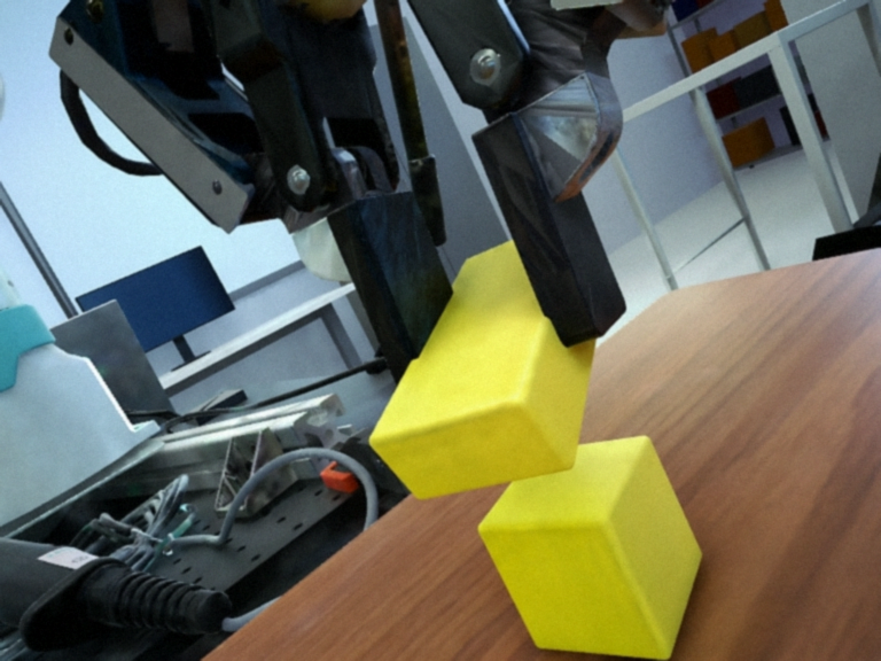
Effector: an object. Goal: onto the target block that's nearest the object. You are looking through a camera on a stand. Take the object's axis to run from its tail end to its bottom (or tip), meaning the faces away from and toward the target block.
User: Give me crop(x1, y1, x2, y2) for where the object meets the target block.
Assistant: crop(290, 40, 830, 580)
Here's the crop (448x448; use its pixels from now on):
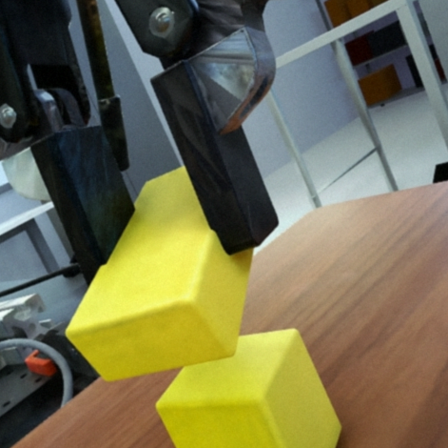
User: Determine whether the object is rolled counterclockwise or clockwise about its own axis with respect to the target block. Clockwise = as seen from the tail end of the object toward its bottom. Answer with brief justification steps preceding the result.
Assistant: Across its bottom, its midline runs from (144, 288) to (255, 255)
Matched to the target block, that would run from (147, 282) to (253, 261)
So it's rolled about 9° counterclockwise
Answer: counterclockwise
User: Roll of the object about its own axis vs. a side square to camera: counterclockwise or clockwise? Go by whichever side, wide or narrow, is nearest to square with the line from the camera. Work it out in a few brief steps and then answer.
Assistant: Across its bottom, its midline runs from (144, 288) to (255, 255)
Square to the camera, that would run from (143, 306) to (250, 239)
So it's rolled about 29° clockwise
Answer: clockwise
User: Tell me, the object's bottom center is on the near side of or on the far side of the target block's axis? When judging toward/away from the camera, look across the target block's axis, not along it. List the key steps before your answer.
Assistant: Bottom at (196, 273), target block at (226, 364)
Gap along the axis ≈ 24.0 mm
Pushed straight on, it lands at (238, 362)
Its miss has a component of 3.0 px to the near side
Scale that way ≈ 1.91 px/mm
Offset = 3.0 / 1.91 = 1.6 mm
Answer: near side
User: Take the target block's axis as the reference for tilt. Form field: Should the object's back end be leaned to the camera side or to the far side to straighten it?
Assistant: The back end should be leaned 13° to the far side.
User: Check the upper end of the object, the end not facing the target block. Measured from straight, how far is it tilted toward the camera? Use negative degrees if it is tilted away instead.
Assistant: 13°
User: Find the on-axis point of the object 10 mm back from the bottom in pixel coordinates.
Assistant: (175, 239)
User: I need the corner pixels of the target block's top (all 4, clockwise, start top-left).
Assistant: (202, 338), (300, 324), (259, 400), (150, 405)
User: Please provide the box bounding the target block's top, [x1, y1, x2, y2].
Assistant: [150, 324, 300, 405]
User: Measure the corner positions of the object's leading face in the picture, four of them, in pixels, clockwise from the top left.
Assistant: (172, 222), (266, 187), (237, 359), (105, 385)
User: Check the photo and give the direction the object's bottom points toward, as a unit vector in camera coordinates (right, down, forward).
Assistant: [0.52, 0.77, 0.37]
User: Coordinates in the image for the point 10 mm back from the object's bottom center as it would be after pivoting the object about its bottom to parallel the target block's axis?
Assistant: (178, 234)
